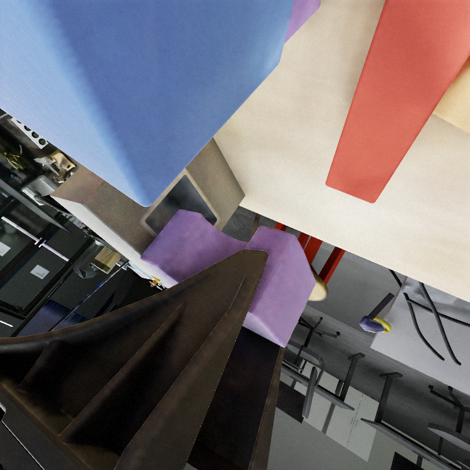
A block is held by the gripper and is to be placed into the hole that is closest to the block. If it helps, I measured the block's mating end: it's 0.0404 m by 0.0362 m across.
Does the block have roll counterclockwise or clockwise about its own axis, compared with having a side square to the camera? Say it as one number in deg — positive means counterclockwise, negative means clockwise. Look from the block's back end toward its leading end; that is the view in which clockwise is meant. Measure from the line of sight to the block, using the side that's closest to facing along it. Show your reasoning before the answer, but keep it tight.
Across its leading end, its midline runs from (160, 277) to (196, 229)
Square to the camera, that would run from (168, 280) to (190, 224)
So it's rolled about 20° clockwise
Final answer: -20
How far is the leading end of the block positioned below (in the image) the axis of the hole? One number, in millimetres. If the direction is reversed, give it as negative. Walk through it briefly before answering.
Leading end at (179, 252), hole at (185, 220)
Gap along the axis ≈ 3.1 mm
Pushed straight in, it lands at (176, 251)
Its miss has a component of 32.2 px toward the bottom of the picture
Scale that way ≈ 1.64 px/mm
Offset = 32.2 / 1.64 = 19.6 mm
Final answer: 19.6
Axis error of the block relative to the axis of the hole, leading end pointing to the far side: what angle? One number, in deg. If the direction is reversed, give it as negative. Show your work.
If it were straight, the block would be seen about 40° from end-on
It's seen about 41° from end-on
Its back end leans 41 - 40 = 1° to the far side, so its leading end points to the near side
Final answer: -1
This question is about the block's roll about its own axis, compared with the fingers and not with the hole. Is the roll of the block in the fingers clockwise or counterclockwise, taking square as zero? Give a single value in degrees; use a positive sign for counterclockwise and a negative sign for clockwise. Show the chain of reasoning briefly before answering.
Across its leading end, its midline runs from (160, 277) to (196, 229)
Square in the fingers, that would run from (160, 277) to (196, 229)
So it's rolled about 0°
Final answer: 0
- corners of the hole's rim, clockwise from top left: (185, 173), (217, 219), (186, 263), (144, 221)
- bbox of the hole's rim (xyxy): [144, 173, 217, 263]
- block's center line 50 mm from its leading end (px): (244, 276)
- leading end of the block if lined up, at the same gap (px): (188, 221)
